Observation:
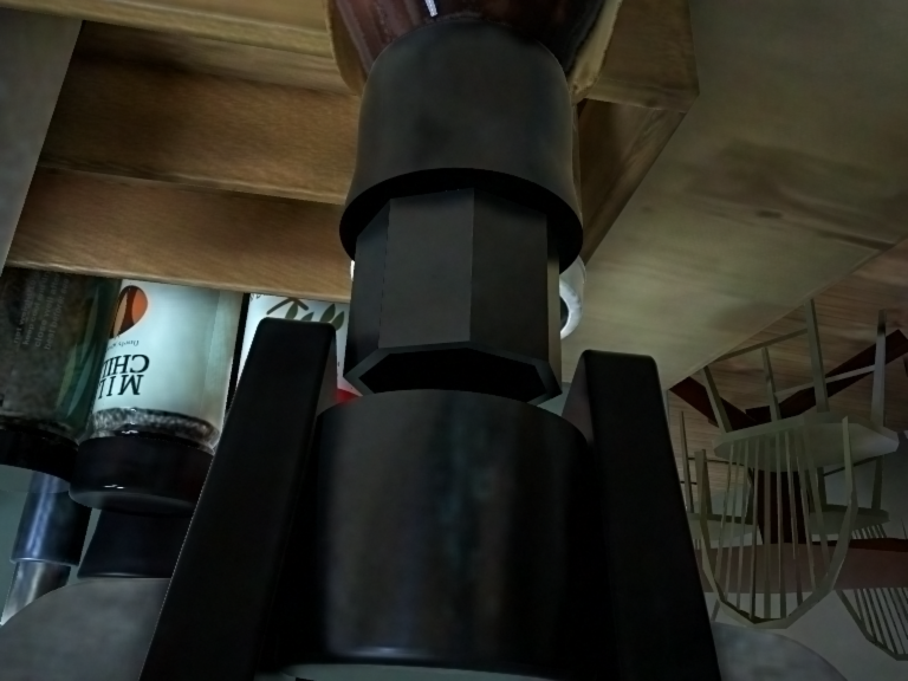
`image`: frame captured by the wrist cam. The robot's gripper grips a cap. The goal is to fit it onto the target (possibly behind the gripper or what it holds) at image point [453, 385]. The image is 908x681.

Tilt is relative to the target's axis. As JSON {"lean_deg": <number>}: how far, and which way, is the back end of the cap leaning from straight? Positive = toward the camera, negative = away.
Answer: {"lean_deg": 4}

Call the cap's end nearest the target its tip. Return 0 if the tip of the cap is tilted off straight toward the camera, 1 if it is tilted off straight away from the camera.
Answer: 1
